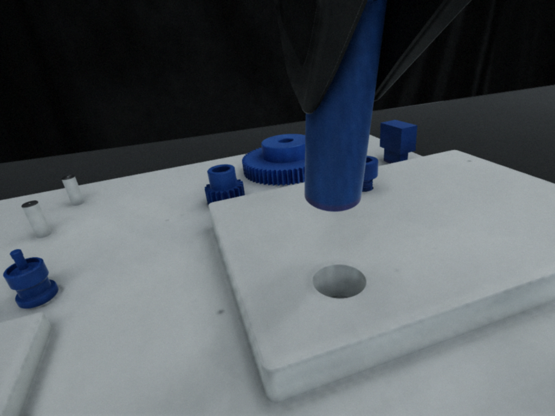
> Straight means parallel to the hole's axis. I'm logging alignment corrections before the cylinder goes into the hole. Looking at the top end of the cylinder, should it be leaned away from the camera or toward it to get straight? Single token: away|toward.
away
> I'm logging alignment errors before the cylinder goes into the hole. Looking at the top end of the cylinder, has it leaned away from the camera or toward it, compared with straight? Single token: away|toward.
toward
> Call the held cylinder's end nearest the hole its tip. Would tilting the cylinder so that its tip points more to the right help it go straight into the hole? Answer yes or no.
yes
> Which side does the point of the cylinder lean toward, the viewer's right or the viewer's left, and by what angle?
The viewer's left, 5°
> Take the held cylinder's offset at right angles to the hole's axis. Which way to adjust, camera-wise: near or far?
Near.
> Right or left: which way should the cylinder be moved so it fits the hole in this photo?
right
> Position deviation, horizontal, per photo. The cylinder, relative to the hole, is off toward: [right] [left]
Left
